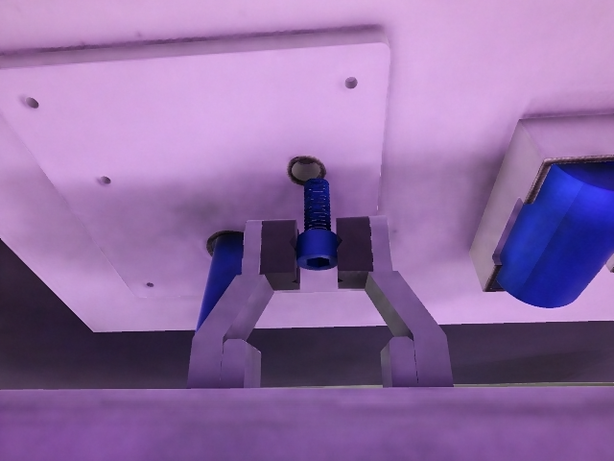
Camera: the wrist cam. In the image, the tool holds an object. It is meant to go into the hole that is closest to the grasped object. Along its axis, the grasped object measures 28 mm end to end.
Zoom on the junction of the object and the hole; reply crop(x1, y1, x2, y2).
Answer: crop(240, 140, 370, 270)
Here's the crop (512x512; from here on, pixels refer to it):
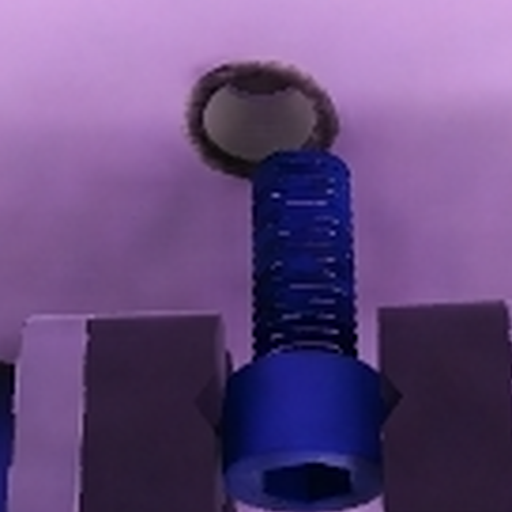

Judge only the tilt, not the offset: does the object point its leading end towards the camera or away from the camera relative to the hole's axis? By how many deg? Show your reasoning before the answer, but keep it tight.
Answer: If it were straight, the object would be seen about 41° from end-on
It's seen about 54° from end-on
Its rear end leans 54 - 41 = 13° away from the camera, so its leading end points towards the camera
=> 13° towards

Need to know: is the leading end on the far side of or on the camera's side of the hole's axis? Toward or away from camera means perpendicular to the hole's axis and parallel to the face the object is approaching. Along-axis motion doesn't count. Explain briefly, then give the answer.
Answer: Leading end at (301, 173), hole at (259, 122)
Gap along the axis ≈ 3.6 mm
Pushed straight in, it lands at (300, 145)
Its miss has a component of 22.1 px away from the camera
Scale that way ≈ 9.45 px/mm
Offset = 22.1 / 9.45 = 2.3 mm
=> far side

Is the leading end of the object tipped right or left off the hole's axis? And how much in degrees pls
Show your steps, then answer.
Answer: Leading end at (301, 173)
20 mm back along its center line: (301, 388)
If it were straight, that would be at (301, 352)
The difference has a component of 1.4 px right
At about 13.35 px/mm, that's 1.4 / 13.35 = 0.1 mm
Its rear end leans asin(0.1 / 20) = 0° that way
=> 0°

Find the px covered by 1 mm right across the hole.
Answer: 12.0

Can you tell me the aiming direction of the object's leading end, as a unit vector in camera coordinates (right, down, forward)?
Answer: [0.01, -0.87, 0.49]

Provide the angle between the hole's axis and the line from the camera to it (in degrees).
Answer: 39

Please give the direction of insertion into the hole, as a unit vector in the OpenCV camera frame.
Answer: [0.01, -0.74, 0.68]

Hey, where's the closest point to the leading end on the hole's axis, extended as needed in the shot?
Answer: (258, 150)

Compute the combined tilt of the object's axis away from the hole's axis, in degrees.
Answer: 13
